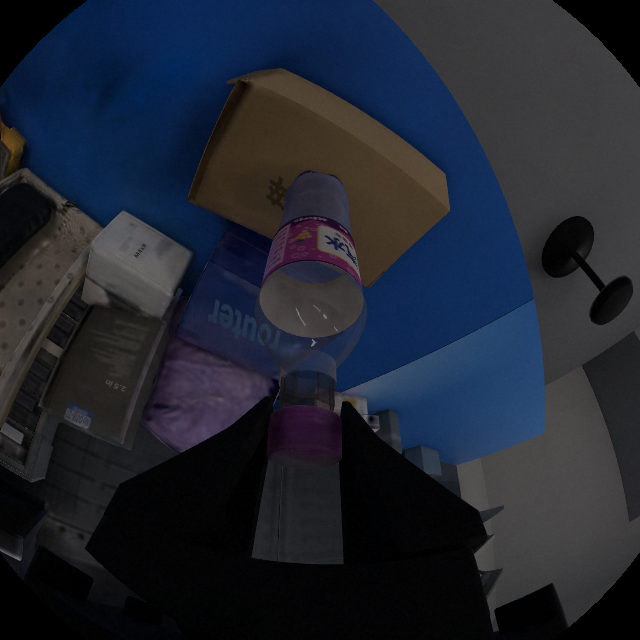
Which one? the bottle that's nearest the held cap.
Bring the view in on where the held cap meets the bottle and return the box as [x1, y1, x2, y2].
[250, 370, 380, 500]
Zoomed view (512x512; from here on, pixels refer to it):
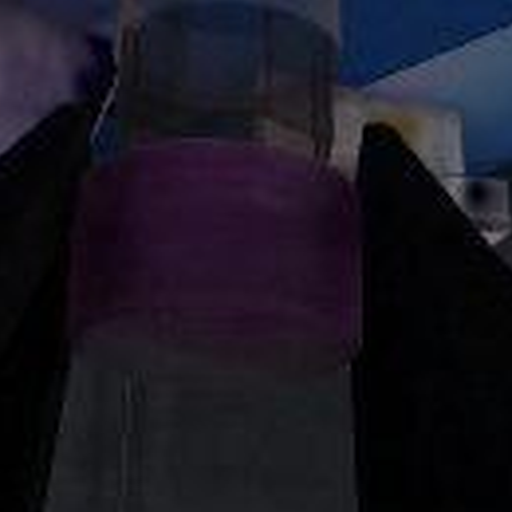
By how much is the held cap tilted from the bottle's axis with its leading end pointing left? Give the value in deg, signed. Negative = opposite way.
0
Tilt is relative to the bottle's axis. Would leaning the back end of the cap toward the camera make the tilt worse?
Yes
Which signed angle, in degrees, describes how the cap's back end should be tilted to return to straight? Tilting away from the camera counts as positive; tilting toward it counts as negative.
+5°
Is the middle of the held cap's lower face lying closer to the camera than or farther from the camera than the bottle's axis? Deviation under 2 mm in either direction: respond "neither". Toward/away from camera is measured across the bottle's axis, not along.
neither
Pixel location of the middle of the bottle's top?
(223,155)
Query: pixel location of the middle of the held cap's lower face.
(218,204)
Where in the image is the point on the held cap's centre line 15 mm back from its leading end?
(214,337)
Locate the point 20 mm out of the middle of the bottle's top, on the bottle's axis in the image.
(217,332)
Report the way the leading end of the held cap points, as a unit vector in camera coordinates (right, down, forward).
[0.01, -0.68, 0.73]
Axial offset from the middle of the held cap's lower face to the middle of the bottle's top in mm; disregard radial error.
6.0 mm
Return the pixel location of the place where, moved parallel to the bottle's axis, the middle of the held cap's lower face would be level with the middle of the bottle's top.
(220,153)
